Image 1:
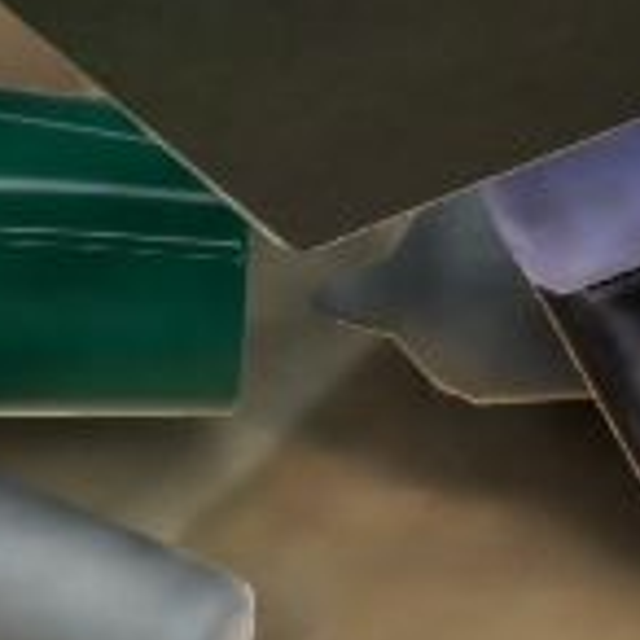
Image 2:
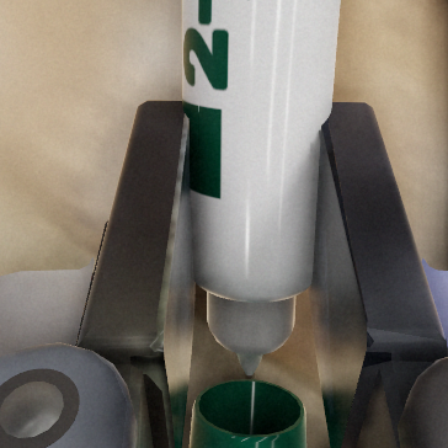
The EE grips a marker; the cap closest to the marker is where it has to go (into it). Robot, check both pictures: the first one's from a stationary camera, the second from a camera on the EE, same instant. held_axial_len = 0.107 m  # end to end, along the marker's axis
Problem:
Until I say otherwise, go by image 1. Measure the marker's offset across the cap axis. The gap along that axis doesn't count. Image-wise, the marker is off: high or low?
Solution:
Low

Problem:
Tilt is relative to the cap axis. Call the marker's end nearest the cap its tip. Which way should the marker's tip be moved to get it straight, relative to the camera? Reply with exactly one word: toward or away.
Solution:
toward

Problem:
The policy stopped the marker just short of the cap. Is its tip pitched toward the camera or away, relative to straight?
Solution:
Its tip is pitched away from the camera.

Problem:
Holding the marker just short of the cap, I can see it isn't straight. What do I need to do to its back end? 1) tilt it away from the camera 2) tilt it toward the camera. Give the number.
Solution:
1

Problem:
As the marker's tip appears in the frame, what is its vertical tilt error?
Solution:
Tip tilted down

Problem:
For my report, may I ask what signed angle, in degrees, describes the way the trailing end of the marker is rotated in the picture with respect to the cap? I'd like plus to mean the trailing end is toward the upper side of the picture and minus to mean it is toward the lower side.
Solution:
+7°

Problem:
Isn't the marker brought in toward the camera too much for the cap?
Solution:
No

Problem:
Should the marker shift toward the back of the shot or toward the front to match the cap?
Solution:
Toward the front
